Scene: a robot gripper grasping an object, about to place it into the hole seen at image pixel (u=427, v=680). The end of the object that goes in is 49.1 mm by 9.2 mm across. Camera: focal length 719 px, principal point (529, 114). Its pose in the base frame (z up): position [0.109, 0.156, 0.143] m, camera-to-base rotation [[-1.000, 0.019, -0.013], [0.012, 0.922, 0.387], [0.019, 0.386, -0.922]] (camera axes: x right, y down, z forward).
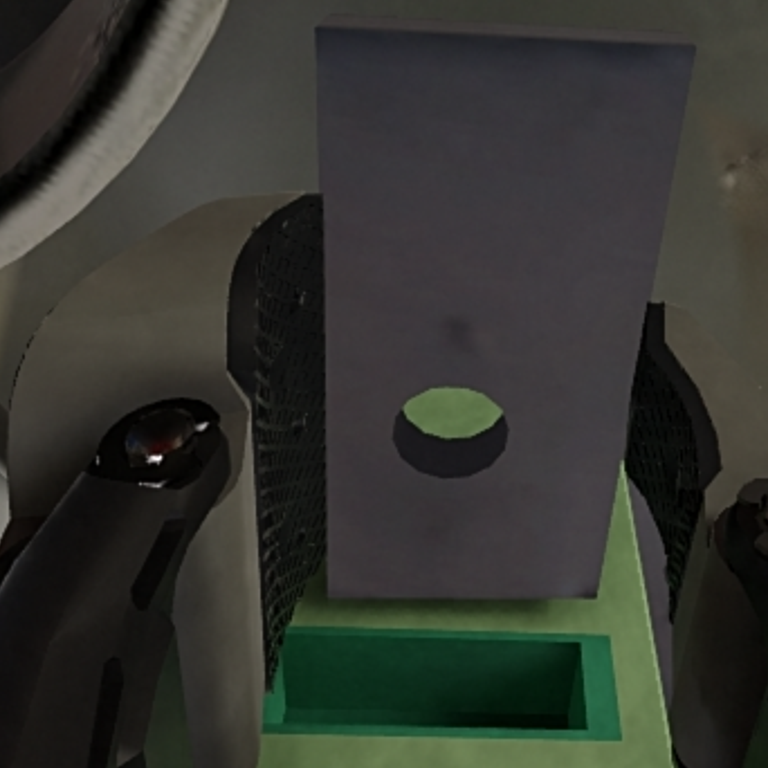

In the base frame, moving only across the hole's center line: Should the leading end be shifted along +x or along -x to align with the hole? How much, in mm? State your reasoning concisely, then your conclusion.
Move right ≈ -5.5 mm, along [-1.00, 0.09, -0.03]
Move farther from the camera ≈ -14.4 mm, along [0.03, 0.00, -1.00]
x: -5.5 × -1.0 + -14.4 × 0.03 = 5.1 mm
Final answer: +x, 5.1 mm
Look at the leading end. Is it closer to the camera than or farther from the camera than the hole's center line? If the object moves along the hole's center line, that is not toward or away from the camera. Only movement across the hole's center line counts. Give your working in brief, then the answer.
Leading end at (464, 574), hole at (427, 680)
Gap along the axis ≈ 5.7 mm
Pushed straight in, it lands at (463, 595)
Its miss has a component of 85.0 px farther from the camera
Scale that way ≈ 5.89 px/mm
Offset = 85.0 / 5.89 = 14.4 mm
Final answer: Farther
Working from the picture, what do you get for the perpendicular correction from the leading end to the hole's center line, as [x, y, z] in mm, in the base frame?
[5.1, -0.5, 14.6]
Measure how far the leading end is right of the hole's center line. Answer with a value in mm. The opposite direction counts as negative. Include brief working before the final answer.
Leading end at (464, 574), hole at (427, 680)
Gap along the axis ≈ 5.7 mm
Pushed straight in, it lands at (463, 595)
Its miss has a component of 30.9 px right
Scale that way ≈ 5.6 px/mm
Offset = 30.9 / 5.6 = 5.5 mm
Final answer: 5.5
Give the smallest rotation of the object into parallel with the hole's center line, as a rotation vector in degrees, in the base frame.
[-3, 0, -1]
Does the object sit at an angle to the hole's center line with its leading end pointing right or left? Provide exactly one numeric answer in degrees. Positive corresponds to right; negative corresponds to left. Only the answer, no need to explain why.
1
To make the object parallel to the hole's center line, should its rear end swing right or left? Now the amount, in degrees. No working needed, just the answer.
Right, 1°
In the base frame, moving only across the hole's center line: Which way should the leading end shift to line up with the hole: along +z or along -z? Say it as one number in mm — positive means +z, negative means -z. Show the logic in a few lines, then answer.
Move right ≈ -5.5 mm, along [-1.00, 0.09, -0.03]
Move farther from the camera ≈ -14.4 mm, along [0.03, 0.00, -1.00]
z: -5.5 × -0.03 + -14.4 × -1.0 = 14.6 mm
Final answer: 14.6
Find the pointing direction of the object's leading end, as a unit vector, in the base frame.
[0.07, 1.00, 0.06]
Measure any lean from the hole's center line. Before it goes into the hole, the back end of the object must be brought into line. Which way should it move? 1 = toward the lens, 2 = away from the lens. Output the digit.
1
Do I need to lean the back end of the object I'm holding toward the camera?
Yes.
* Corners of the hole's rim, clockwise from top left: (279, 633), (580, 642), (587, 730), (254, 723)
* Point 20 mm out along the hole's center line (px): (431, 602)
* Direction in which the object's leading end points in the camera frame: [-0.06, 0.94, 0.33]
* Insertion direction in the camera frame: [-0.08, 0.92, 0.38]
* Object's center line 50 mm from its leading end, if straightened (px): (479, 362)
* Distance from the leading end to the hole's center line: 15.4 mm
